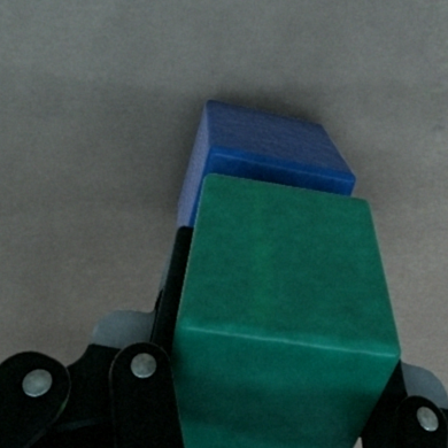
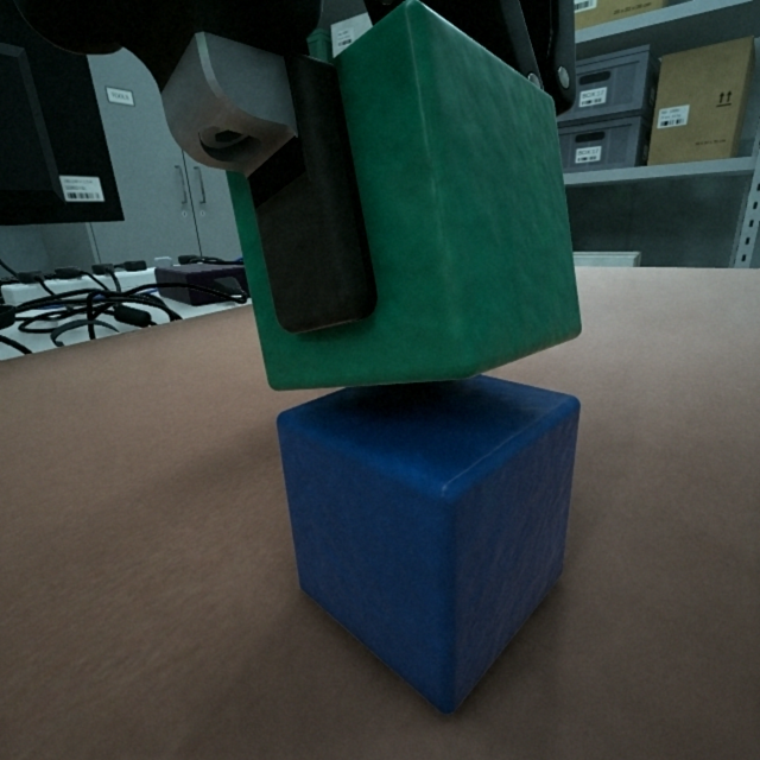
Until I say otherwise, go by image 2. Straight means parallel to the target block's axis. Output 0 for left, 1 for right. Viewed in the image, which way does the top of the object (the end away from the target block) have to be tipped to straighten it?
1
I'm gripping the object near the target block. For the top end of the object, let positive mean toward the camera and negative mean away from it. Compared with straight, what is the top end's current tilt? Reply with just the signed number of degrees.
-13
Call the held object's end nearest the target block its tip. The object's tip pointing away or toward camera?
toward
